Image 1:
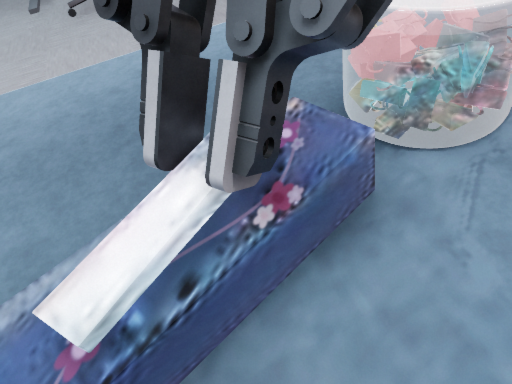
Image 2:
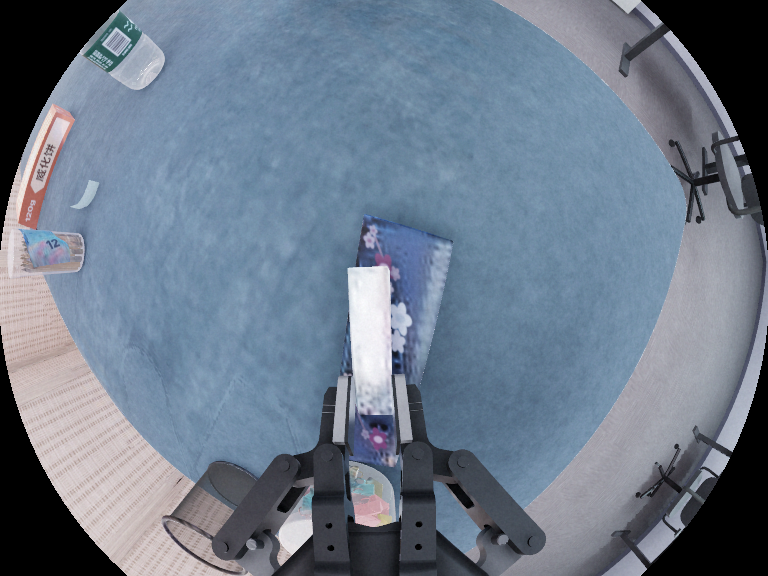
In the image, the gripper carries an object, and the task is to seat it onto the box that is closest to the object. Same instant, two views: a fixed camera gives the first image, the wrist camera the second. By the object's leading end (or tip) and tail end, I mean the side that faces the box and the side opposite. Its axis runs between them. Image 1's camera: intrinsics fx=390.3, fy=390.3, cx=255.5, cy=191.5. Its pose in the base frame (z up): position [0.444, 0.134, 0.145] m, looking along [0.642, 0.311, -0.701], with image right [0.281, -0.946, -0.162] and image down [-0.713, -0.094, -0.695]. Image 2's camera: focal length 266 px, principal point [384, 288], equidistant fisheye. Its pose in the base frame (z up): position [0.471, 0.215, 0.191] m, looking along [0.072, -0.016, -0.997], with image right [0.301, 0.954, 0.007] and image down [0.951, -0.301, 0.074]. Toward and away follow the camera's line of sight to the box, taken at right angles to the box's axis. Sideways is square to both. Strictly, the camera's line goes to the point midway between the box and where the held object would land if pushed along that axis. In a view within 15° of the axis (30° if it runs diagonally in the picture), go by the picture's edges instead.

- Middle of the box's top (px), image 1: [198, 223]
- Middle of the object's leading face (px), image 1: [165, 231]
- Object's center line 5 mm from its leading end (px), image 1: [160, 220]
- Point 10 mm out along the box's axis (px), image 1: [191, 205]
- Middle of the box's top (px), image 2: [381, 360]
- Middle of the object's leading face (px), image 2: [371, 342]
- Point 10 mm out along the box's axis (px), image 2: [381, 366]
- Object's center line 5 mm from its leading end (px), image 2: [371, 345]
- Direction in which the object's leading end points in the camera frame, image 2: [-0.02, -0.06, 1.00]
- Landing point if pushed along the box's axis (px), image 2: [372, 335]
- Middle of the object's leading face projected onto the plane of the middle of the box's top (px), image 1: [181, 260]
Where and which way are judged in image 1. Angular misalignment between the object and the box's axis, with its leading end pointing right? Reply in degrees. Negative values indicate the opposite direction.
1
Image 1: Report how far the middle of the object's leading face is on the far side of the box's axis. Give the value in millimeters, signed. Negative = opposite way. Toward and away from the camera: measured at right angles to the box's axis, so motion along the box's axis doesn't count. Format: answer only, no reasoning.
-12.7
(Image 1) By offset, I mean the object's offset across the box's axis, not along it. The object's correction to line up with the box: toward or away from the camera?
Away
